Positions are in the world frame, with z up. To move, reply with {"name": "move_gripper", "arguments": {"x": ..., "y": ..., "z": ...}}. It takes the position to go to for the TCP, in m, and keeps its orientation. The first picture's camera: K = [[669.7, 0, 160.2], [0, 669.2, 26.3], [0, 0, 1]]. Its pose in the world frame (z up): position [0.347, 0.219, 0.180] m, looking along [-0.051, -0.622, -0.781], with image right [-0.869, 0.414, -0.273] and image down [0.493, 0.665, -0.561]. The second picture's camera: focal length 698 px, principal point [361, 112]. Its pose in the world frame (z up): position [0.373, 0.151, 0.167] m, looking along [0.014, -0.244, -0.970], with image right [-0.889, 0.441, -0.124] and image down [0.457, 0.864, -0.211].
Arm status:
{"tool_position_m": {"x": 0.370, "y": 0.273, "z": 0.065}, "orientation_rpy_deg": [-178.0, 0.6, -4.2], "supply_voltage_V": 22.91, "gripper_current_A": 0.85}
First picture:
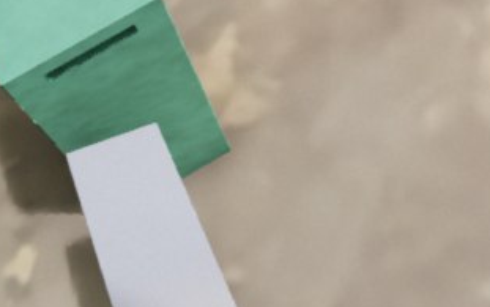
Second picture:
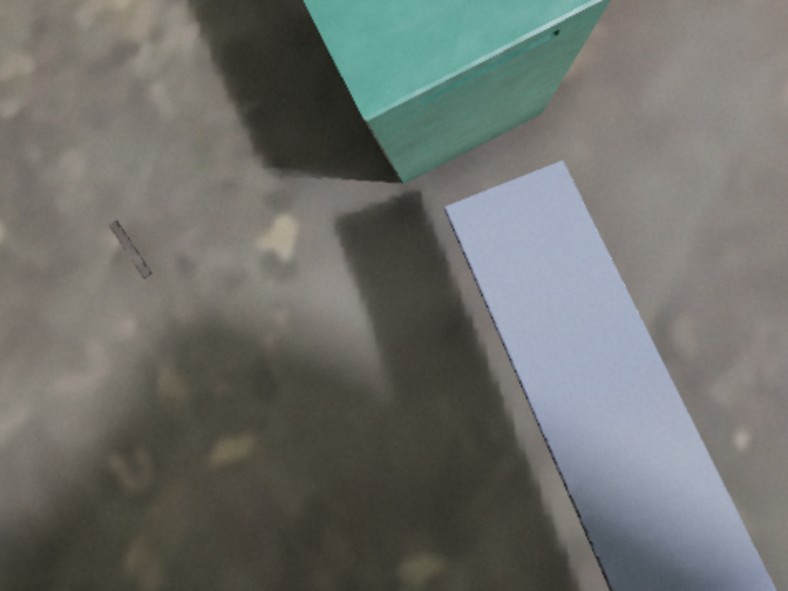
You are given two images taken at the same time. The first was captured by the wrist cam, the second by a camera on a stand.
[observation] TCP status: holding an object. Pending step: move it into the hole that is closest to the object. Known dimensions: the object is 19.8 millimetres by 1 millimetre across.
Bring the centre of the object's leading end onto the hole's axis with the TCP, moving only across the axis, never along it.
{"name": "move_gripper", "arguments": {"x": 0.365, "y": 0.273, "z": 0.075}}
